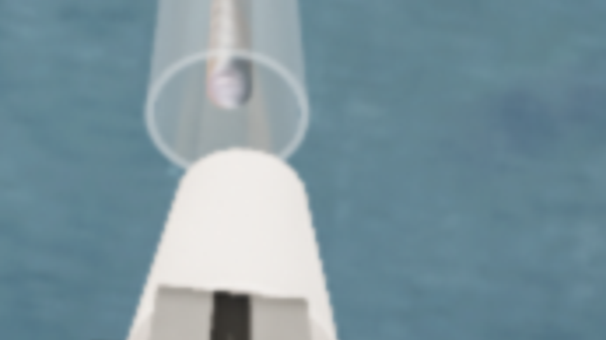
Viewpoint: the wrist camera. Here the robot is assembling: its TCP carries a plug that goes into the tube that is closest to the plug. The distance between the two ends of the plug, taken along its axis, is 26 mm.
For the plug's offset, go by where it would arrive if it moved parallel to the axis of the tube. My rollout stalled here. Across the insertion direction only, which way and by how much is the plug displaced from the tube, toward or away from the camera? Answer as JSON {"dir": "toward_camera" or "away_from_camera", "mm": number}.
{"dir": "away_from_camera", "mm": 2}
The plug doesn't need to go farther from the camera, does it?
No, it doesn't.
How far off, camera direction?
2 mm too far from the camera.
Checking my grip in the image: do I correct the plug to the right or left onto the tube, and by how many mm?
Left, 2 mm
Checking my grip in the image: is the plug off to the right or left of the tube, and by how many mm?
Right, 2 mm
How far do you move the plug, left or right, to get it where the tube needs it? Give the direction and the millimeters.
2 mm left
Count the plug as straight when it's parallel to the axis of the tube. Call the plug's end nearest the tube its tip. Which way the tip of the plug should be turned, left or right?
It should be turned to the left.
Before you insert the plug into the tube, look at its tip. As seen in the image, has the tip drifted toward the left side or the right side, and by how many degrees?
The right side, 3 degrees
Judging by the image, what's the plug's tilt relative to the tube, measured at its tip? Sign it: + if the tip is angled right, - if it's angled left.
3°
